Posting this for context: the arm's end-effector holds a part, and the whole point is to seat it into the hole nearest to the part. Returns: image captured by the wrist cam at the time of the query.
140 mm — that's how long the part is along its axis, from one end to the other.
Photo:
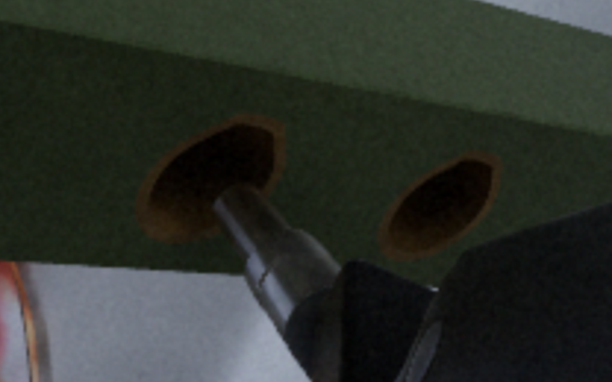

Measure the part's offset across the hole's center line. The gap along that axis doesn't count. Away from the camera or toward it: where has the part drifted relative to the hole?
Away from it
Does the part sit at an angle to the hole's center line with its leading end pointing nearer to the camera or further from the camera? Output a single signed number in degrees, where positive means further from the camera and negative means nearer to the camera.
12
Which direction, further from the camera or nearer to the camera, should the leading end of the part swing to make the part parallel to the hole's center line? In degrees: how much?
nearer, 12 deg
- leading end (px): [236, 204]
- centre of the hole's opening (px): [215, 179]
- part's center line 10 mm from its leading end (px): [276, 255]
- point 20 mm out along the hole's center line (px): [305, 307]
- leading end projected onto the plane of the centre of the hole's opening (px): [223, 187]
